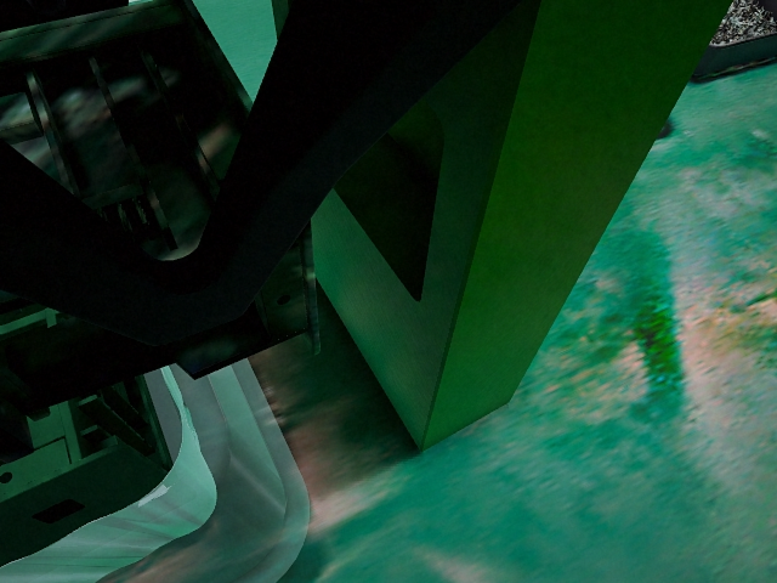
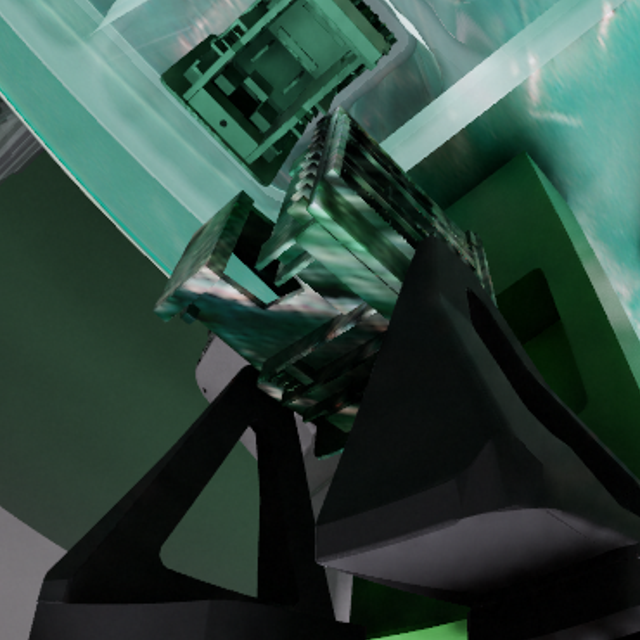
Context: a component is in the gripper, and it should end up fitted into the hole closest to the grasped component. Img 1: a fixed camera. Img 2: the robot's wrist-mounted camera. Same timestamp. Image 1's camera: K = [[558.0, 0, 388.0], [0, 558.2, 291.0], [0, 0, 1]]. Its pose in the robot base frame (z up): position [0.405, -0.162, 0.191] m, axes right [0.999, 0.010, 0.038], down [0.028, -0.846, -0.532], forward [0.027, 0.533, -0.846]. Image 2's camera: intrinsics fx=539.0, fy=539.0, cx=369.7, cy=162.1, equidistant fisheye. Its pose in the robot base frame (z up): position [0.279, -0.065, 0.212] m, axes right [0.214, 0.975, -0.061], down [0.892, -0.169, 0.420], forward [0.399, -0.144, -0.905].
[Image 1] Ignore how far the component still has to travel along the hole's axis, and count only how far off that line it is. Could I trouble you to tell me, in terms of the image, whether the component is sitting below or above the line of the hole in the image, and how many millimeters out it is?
Below, 2 mm
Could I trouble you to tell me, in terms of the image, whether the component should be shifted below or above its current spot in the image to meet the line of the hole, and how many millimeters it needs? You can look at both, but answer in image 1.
Above, 2 mm
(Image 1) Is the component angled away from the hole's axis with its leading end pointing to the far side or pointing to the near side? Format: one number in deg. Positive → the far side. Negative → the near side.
1
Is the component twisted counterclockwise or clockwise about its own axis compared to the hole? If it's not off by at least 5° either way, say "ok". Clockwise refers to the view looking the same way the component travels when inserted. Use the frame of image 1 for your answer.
ok
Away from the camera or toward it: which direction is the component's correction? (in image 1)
Away from the camera.
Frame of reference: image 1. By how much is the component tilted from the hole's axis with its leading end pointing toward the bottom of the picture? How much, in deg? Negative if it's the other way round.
2
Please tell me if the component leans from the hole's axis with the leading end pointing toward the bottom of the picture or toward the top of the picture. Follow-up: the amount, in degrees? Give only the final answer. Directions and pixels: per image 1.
down, 2°
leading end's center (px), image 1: (253, 182)
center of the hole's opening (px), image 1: (354, 136)
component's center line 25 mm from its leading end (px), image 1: (125, 224)
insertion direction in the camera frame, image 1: [0.87, -0.40, 0.29]
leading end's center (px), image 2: (403, 348)
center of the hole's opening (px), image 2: (471, 381)
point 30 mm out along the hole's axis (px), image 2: (404, 324)
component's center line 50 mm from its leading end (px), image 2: (263, 230)
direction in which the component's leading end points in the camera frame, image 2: [0.67, 0.68, 0.31]
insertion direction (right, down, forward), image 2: [0.68, 0.68, 0.27]
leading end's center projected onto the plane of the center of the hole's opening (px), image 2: (459, 393)
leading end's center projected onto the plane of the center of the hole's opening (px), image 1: (364, 141)
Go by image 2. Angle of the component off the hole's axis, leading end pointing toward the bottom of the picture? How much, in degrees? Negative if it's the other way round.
-1
